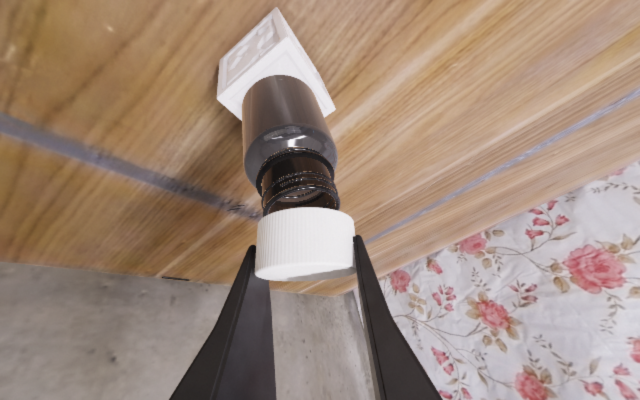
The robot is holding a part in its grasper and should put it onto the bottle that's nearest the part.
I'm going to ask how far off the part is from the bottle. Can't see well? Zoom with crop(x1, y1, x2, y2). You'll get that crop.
crop(270, 160, 410, 300)
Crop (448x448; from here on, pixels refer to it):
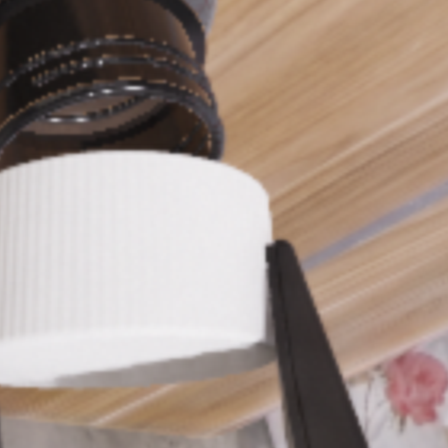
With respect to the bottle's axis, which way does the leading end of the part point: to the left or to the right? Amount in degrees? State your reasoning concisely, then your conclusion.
Leading end at (116, 212)
10 mm back along its center line: (118, 292)
If it were straight, that would be at (132, 285)
The difference has a component of 15.6 px to the left
At about 8.59 px/mm, that's 15.6 / 8.59 = 1.8 mm
Its rear end leans asin(1.8 / 10) = 10° that way, so its leading end points to the right
So: right, 10 degrees
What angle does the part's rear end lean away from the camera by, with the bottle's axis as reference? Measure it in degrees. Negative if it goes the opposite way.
11
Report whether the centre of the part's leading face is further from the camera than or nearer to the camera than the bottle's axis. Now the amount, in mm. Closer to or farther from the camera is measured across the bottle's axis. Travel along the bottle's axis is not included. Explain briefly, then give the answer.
Leading end at (116, 212), bottle at (106, 171)
Gap along the axis ≈ 7.6 mm
Pushed straight on, it lands at (105, 162)
Its miss has a component of 9.3 px nearer to the camera
Scale that way ≈ 4.3 px/mm
Offset = 9.3 / 4.3 = 2.2 mm
So: nearer, 2.2 mm
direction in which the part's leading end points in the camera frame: [-0.05, -0.90, 0.44]
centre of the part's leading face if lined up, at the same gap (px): (117, 221)
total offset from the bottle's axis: 2.2 mm
